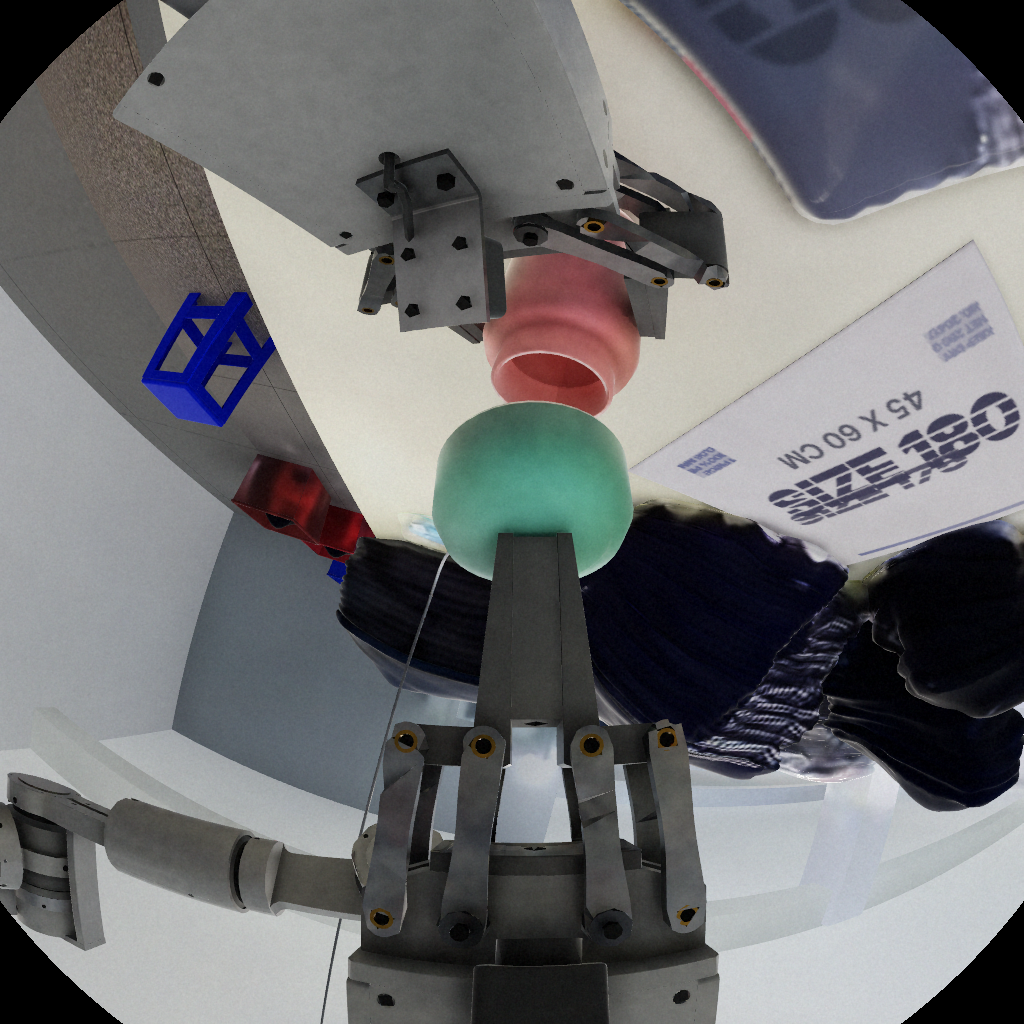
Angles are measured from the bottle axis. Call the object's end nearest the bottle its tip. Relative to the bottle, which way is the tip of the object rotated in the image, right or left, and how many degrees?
Left, 10.2 degrees

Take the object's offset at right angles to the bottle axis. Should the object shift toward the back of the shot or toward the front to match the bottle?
Toward the back

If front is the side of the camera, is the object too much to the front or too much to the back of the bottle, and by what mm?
Too much to the front, 8.9 mm.

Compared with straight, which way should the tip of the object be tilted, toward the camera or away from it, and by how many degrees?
Toward the camera, 19.0°
